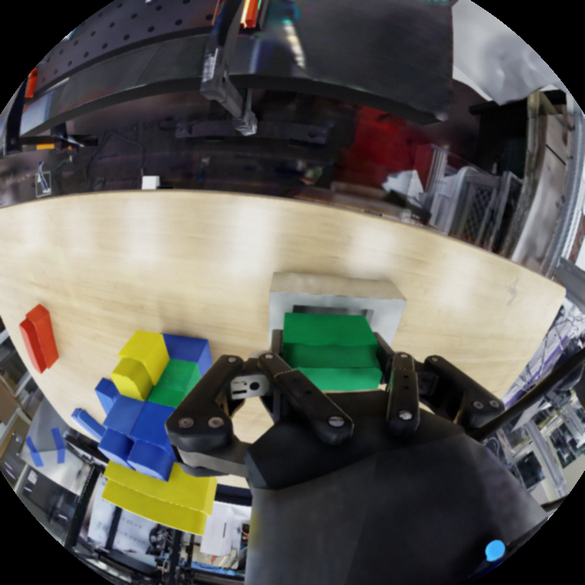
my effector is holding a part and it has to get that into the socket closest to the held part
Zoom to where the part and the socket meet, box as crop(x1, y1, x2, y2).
crop(240, 270, 450, 480)
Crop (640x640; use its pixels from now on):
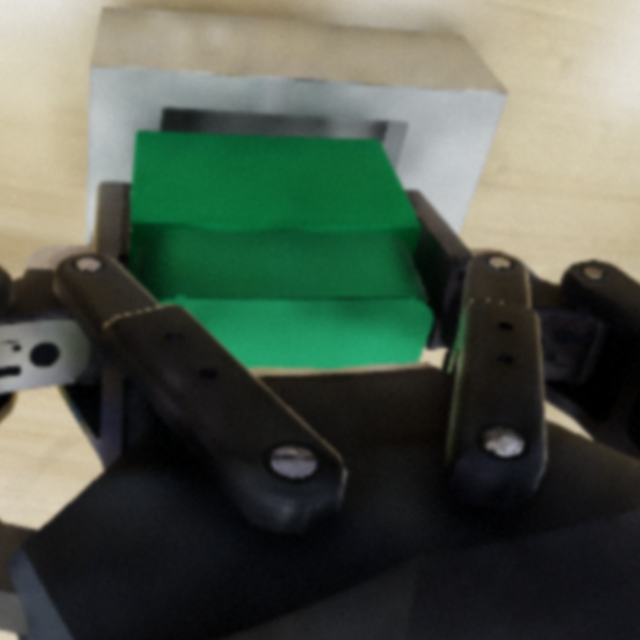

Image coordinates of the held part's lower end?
(254, 186)

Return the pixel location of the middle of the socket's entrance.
(279, 169)

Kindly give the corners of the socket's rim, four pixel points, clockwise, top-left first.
(162, 106), (409, 121), (380, 221), (153, 212)

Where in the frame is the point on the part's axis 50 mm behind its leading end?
(279, 321)

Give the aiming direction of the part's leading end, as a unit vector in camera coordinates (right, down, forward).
[0.01, -0.42, 0.91]

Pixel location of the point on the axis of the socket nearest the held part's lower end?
(283, 184)

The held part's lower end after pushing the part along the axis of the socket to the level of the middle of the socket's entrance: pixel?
(251, 171)

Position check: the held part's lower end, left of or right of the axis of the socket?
Left

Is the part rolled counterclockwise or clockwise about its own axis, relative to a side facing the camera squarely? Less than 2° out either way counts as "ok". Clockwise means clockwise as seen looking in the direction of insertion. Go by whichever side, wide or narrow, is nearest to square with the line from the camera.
Clockwise

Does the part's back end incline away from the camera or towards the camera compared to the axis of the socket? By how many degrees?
Towards, 3°

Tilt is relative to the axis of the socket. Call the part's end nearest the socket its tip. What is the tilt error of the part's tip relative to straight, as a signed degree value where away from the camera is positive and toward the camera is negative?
+3°
